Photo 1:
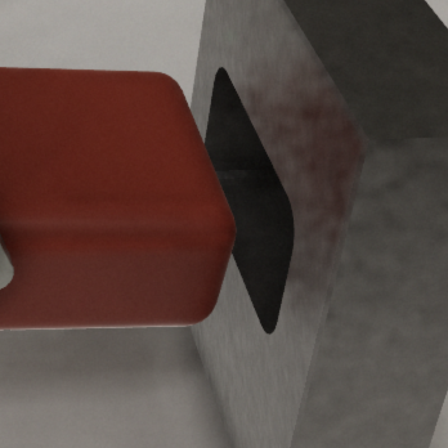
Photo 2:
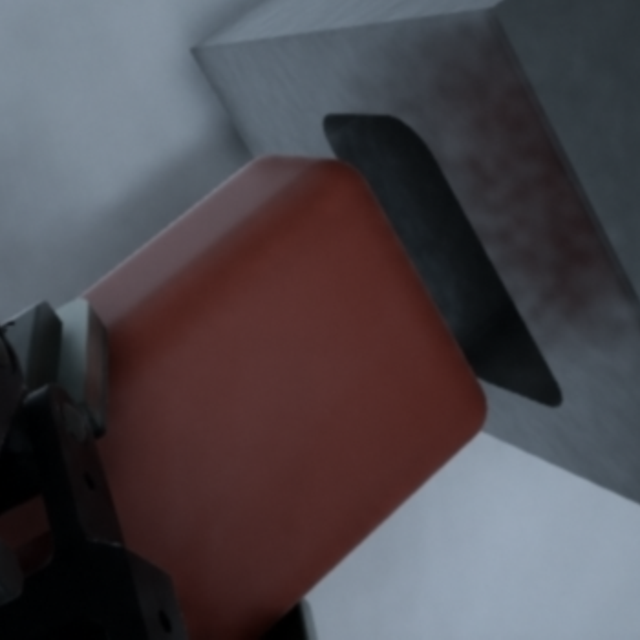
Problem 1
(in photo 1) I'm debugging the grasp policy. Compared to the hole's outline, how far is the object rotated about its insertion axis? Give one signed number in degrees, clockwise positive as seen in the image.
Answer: 3°
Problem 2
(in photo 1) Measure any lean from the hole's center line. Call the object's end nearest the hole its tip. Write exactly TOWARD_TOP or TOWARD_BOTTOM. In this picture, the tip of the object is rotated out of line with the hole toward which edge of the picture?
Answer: TOWARD_BOTTOM
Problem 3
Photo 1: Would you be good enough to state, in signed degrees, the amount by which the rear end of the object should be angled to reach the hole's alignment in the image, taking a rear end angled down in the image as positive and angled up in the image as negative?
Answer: +3°
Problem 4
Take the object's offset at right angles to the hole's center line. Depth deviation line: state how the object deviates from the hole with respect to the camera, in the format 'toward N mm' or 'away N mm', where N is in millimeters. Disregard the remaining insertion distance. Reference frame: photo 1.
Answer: away 4 mm
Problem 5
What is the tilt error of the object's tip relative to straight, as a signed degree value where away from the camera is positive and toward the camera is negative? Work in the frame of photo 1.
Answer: +3°
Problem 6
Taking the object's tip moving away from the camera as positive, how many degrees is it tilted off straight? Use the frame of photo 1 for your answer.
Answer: 3°
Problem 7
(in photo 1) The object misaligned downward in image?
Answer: No
